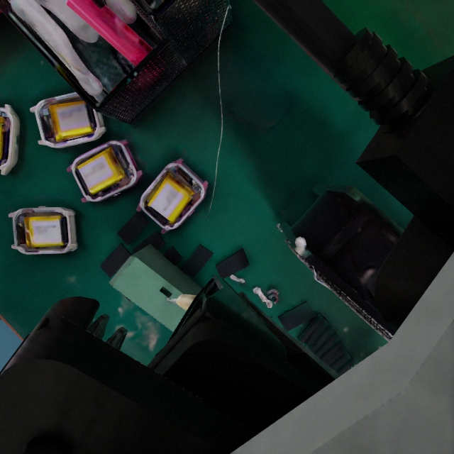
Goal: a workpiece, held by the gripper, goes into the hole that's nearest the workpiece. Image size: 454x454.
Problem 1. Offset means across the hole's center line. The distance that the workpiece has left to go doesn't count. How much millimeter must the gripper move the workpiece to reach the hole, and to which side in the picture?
1 mm to the left

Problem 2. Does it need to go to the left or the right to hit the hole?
left

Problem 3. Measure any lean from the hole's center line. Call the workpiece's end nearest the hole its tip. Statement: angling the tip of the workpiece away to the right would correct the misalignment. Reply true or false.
true

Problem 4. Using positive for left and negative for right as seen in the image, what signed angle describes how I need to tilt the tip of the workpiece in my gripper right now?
-2°

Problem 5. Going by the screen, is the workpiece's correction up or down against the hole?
The correction is up on the screen.

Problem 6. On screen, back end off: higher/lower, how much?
Higher, 3°
